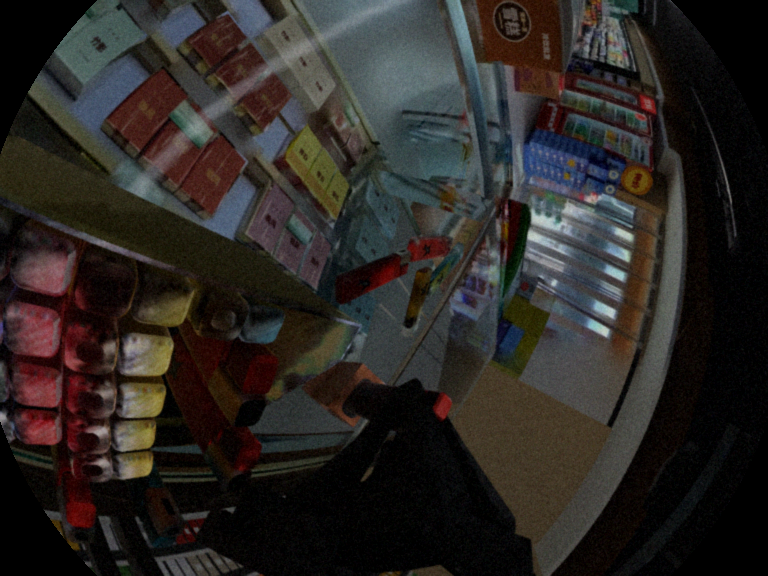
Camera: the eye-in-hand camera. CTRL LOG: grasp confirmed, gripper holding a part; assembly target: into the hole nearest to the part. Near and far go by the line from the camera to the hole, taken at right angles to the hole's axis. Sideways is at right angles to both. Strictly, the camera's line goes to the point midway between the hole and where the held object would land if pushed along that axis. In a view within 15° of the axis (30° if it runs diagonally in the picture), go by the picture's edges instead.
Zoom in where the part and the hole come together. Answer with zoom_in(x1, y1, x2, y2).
zoom_in(300, 350, 400, 450)
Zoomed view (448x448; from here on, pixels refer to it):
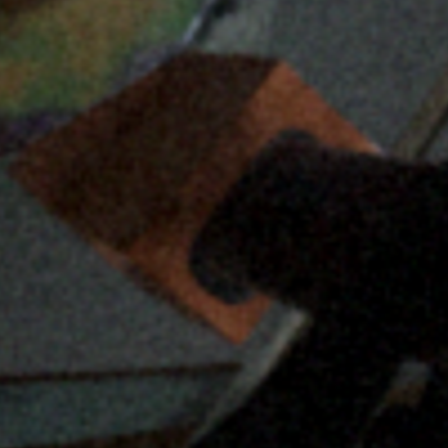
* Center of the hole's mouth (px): (265, 216)
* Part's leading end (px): (255, 206)
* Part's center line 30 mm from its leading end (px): (355, 237)
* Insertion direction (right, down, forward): [-0.51, 0.20, 0.84]
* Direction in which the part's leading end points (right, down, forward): [-0.50, 0.21, 0.84]
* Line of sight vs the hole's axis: 27°
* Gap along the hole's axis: 10.5 mm
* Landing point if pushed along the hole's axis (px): (226, 197)
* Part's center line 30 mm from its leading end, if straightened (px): (355, 238)

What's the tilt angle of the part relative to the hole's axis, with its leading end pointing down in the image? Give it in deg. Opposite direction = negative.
0

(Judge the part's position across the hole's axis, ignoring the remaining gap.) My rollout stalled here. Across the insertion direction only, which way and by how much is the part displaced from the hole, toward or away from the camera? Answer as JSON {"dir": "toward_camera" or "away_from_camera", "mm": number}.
{"dir": "toward_camera", "mm": 7.4}

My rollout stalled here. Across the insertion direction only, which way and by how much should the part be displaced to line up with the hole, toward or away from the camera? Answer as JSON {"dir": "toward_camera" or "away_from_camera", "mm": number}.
{"dir": "away_from_camera", "mm": 7.4}

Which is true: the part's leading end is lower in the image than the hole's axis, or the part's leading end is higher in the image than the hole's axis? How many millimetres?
Higher, 0.9 mm
